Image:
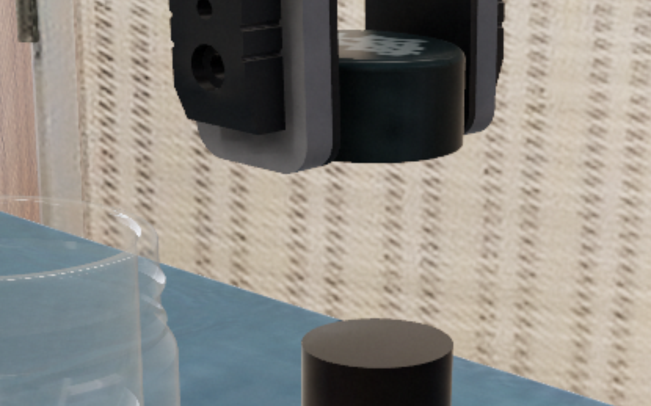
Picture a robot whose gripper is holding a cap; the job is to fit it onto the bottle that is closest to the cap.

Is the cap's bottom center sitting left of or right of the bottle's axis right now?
left

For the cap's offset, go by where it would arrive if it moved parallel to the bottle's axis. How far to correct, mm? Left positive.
-2.3 mm

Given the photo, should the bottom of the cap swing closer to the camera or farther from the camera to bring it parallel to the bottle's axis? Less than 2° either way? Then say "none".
none
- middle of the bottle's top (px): (378, 342)
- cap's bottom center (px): (365, 141)
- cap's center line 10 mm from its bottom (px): (365, 76)
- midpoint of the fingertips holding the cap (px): (353, 99)
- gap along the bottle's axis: 33.2 mm
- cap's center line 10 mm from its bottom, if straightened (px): (366, 76)
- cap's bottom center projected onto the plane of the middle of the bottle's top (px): (363, 342)
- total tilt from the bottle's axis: 1°
